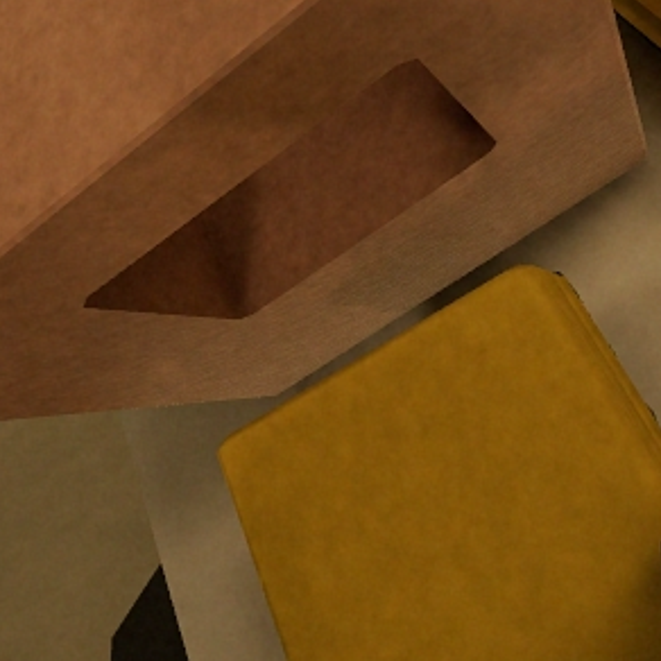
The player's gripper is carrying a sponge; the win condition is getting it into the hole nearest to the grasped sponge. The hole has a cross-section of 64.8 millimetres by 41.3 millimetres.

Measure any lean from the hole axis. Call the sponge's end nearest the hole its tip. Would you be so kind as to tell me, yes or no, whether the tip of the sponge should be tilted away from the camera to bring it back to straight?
Yes
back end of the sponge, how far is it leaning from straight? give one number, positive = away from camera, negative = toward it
+4°
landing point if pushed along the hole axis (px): (355, 251)
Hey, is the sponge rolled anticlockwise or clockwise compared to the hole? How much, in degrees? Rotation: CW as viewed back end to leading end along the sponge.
0°
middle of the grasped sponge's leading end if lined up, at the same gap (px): (361, 334)
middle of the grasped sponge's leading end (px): (402, 349)
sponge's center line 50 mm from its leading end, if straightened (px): (543, 644)
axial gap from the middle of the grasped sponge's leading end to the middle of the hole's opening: 22.1 mm
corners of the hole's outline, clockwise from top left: (73, 307), (412, 52), (500, 145), (244, 320)
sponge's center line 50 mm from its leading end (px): (542, 638)
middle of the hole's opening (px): (309, 218)
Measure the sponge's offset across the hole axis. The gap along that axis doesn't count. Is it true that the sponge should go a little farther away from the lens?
No
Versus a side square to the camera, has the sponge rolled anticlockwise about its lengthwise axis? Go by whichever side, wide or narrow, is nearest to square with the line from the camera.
yes
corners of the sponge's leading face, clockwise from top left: (210, 442), (521, 253), (562, 271), (324, 411)
